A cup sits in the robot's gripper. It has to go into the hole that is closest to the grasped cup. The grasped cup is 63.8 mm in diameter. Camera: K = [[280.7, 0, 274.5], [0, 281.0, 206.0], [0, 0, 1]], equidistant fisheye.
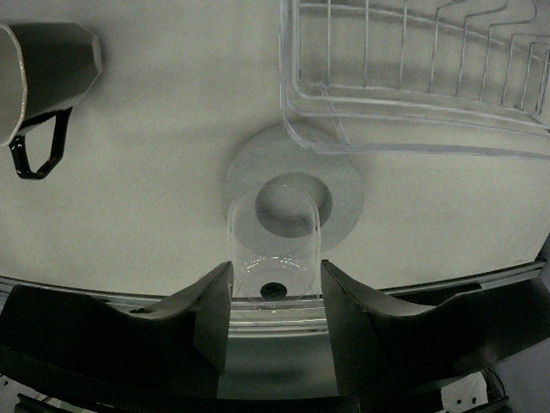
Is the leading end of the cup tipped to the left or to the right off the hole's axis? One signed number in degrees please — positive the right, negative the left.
0
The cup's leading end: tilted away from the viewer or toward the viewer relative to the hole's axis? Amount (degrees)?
Away, 4°
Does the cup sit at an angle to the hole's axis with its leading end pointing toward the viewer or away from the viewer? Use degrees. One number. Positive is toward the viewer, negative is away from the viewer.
-4
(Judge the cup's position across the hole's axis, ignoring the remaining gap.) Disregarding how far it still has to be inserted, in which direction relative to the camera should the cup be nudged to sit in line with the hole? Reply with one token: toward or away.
away
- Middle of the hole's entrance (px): x=294, y=207
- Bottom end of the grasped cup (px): x=273, y=222
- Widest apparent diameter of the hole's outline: 78 px
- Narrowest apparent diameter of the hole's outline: 65 px
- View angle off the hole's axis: 33°
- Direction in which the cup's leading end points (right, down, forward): [-0.01, -0.48, 0.88]
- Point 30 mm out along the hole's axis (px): x=297, y=229
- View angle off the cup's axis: 32°
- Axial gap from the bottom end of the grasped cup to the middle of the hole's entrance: 0.0357 m
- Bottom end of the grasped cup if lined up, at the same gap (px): x=298, y=234
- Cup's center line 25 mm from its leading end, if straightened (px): x=274, y=245
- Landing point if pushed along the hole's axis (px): x=272, y=196
